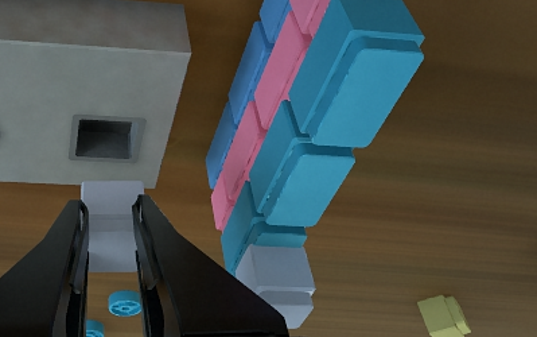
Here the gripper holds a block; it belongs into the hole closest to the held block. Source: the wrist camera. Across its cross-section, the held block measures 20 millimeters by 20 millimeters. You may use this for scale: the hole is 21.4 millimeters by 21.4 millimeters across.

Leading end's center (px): [112, 204]
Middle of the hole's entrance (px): [106, 139]
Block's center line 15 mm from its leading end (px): [113, 238]
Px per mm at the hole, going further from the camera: 1.7
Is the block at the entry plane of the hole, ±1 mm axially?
No
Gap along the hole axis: 28.4 mm
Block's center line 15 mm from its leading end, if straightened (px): [113, 245]
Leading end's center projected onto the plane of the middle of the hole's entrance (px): [110, 136]
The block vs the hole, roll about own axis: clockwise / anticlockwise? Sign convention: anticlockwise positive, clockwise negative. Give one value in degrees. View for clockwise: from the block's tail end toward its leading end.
6
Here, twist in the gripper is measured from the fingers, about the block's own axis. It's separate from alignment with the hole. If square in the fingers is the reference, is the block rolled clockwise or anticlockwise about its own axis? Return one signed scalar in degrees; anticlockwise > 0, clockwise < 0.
-2
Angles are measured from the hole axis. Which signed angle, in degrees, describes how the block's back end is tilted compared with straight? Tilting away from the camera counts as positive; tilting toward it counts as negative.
-14°
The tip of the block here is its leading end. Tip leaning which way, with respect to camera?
Away from the camera.
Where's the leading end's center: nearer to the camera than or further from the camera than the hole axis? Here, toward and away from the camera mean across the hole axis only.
Nearer
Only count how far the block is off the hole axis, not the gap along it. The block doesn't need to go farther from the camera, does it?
Yes, it does.
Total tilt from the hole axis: 14 degrees
